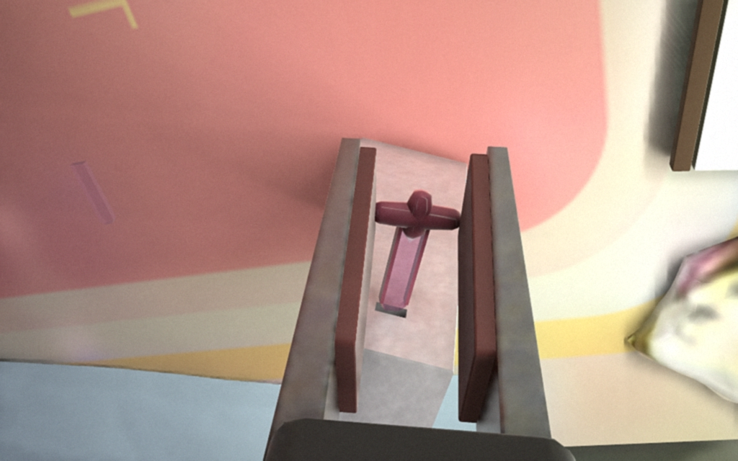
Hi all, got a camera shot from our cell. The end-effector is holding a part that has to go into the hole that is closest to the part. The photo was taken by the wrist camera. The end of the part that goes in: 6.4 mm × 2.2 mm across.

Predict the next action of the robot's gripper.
Twist the part 14 deg clockwise, as seen from its tail end. Then guide it straight in.

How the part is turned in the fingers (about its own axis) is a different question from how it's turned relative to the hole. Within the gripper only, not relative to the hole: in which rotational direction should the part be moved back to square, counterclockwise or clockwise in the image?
Clockwise

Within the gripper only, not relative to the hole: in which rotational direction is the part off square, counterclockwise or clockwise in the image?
Counterclockwise
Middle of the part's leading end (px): [391, 307]
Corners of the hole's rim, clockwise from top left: [376, 301], [407, 309], [405, 318], [374, 310]
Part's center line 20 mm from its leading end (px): [410, 237]
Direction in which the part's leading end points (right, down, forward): [-0.18, 0.79, 0.59]
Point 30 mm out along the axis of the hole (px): [423, 200]
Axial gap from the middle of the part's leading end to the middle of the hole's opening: 0.8 mm
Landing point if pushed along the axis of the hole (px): [390, 310]
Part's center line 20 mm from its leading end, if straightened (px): [412, 237]
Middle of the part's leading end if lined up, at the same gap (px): [391, 307]
